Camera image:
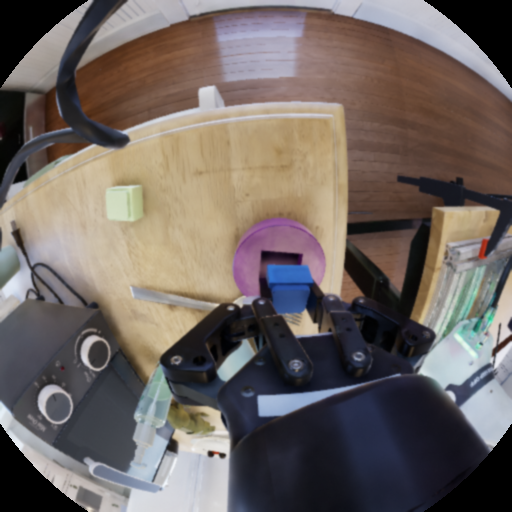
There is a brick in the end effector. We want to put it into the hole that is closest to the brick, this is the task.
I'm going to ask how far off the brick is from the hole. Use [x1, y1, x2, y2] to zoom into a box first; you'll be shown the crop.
[230, 220, 340, 330]
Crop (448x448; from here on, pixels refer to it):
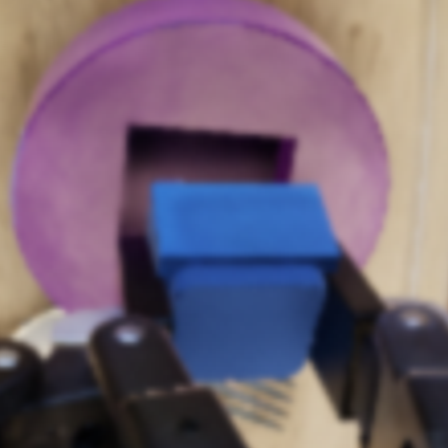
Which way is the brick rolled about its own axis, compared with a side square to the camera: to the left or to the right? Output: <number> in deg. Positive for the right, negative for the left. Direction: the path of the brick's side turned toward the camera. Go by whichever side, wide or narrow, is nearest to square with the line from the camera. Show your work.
Across its leading end, its midline runs from (144, 244) to (302, 244)
Square to the camera, that would run from (146, 260) to (303, 228)
So it's rolled about 16° to the right
Answer: 16
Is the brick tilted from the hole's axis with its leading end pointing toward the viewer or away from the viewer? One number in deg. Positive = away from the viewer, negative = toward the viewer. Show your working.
If it were straight, the brick would be seen about 32° from end-on
It's seen about 45° from end-on
Its rear end leans 45 - 32 = 13° away from the viewer, so its leading end points toward the viewer
Answer: -13
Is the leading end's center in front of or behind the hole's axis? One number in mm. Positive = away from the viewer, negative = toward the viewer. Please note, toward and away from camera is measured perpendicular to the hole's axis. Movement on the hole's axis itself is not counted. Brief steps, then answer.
Leading end at (225, 244), hole at (203, 207)
Gap along the axis ≈ 18.1 mm
Pushed straight in, it lands at (215, 202)
Its miss has a component of 2.6 px toward the viewer
Scale that way ≈ 4.04 px/mm
Offset = 2.6 / 4.04 = 0.6 mm
Answer: -0.6
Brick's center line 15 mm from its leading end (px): (236, 300)
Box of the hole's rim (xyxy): [114, 123, 297, 281]
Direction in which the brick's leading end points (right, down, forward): [-0.04, -0.61, 0.79]
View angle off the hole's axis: 29 degrees
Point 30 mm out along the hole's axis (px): (217, 283)
